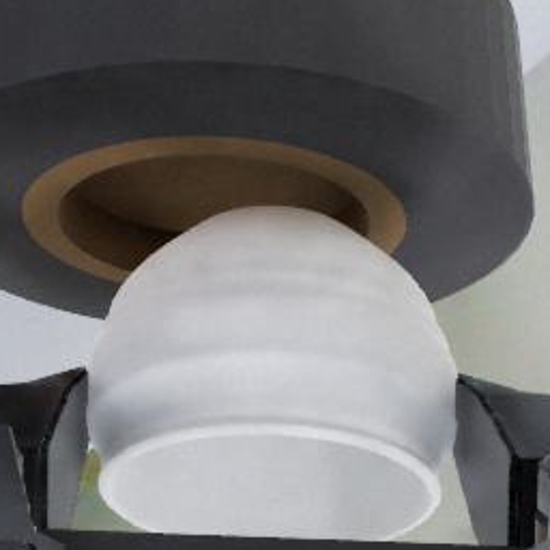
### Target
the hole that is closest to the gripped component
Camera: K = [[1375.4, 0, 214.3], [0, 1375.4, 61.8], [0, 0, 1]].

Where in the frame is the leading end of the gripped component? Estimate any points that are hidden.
(272, 250)
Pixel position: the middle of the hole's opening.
(213, 225)
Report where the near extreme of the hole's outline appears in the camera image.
(212, 154)
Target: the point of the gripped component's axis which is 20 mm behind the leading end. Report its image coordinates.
(271, 353)
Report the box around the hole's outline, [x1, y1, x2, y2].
[58, 154, 370, 284]
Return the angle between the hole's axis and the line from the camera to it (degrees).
65.8
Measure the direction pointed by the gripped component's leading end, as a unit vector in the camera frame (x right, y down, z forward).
[0.04, -0.79, 0.62]
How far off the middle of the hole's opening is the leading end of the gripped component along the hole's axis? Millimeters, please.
5 mm
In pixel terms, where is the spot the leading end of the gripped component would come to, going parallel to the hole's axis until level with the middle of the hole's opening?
(273, 226)
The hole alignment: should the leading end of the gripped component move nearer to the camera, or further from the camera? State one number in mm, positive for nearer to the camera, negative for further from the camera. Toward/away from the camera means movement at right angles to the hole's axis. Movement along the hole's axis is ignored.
-1
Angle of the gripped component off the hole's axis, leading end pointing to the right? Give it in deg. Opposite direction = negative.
0.2
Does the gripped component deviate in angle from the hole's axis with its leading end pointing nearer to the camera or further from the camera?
Further
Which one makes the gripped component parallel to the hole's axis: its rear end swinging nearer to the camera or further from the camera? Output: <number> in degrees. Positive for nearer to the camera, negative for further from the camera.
-7.1
